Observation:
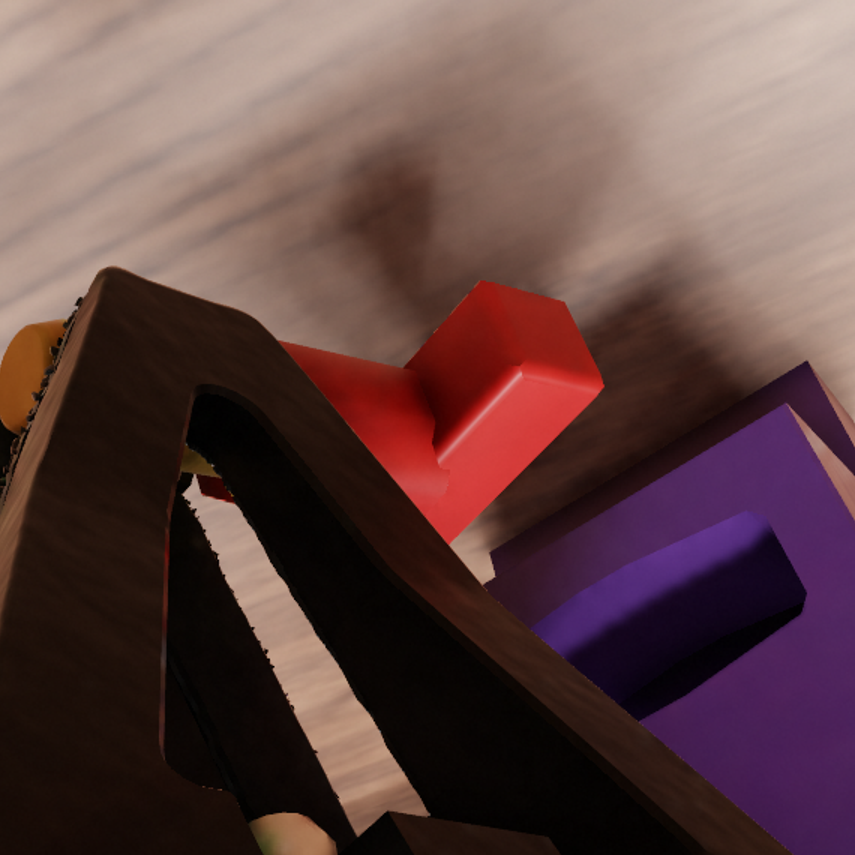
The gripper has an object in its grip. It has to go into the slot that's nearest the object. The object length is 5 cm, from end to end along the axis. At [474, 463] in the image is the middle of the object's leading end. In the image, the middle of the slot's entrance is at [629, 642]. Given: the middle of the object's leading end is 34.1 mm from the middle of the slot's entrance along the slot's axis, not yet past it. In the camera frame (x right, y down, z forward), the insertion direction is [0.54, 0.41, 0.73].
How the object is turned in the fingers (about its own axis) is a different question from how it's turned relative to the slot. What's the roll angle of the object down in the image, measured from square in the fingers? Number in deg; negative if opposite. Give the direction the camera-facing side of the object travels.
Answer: 0

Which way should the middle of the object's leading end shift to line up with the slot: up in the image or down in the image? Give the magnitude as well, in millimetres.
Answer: 9 mm down

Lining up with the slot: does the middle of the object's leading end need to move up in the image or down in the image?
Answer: Down

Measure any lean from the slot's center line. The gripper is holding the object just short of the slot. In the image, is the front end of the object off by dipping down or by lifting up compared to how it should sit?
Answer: up

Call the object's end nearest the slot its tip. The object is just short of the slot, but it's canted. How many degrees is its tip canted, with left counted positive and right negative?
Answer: -21°

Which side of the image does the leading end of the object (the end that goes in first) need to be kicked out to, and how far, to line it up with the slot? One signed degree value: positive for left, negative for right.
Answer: 21°

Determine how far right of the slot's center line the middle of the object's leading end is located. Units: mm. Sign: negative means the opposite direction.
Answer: -1

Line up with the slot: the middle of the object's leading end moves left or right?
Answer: Right

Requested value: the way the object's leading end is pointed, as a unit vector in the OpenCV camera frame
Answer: [0.80, 0.20, 0.56]

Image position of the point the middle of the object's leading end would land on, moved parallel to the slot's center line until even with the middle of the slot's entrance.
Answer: [616, 565]

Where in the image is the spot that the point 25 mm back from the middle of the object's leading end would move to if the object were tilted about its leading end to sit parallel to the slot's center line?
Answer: [341, 367]
